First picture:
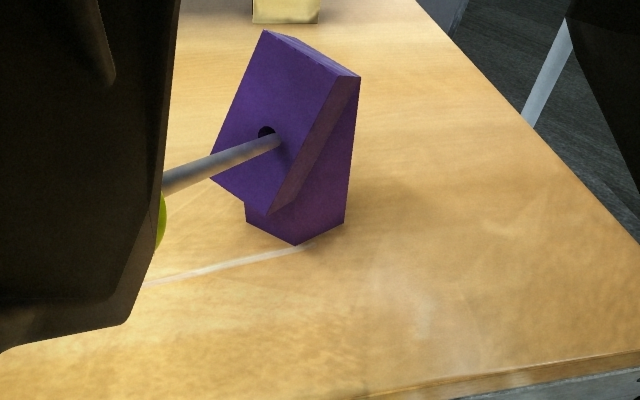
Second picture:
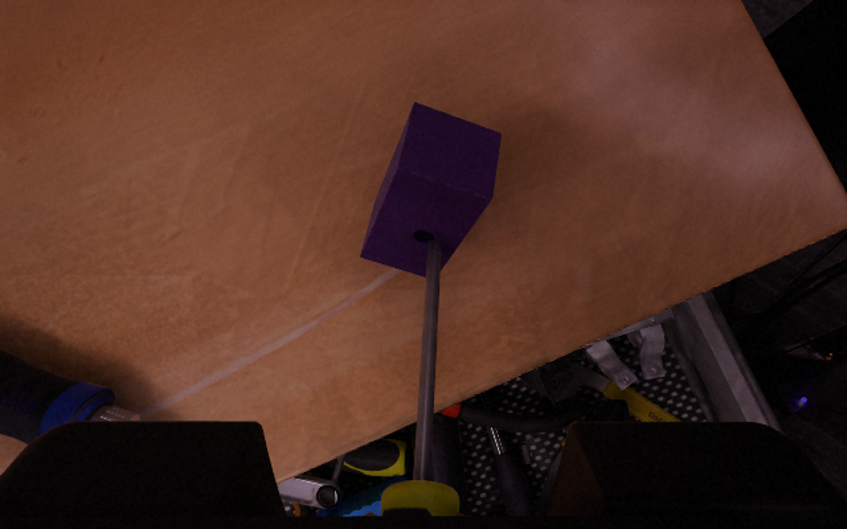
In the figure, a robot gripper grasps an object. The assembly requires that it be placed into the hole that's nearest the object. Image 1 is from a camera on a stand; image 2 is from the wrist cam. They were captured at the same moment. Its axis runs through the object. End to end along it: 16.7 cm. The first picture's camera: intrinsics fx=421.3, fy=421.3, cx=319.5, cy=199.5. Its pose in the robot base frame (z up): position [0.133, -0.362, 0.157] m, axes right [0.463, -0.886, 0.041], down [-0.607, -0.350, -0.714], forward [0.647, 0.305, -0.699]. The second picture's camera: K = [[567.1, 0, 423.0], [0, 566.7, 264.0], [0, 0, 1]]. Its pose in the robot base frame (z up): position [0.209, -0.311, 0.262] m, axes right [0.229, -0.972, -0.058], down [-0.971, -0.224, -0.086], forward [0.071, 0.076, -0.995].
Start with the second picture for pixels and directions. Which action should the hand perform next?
Swing the object's back end 7° left, pivoting on its leading end. Move the object 4 mm left. Then guide it straight in.
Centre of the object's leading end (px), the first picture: (275, 139)
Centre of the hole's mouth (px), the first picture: (267, 137)
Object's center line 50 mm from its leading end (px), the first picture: (205, 169)
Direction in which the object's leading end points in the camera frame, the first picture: [0.22, -0.27, 0.94]
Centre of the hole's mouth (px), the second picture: (423, 236)
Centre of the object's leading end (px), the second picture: (434, 241)
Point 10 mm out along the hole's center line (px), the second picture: (418, 261)
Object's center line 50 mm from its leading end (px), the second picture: (428, 383)
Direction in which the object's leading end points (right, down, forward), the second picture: [0.05, -0.85, 0.53]
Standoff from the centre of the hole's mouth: 2 mm
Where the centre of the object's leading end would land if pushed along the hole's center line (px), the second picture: (435, 238)
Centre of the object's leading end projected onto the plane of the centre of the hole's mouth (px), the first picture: (277, 139)
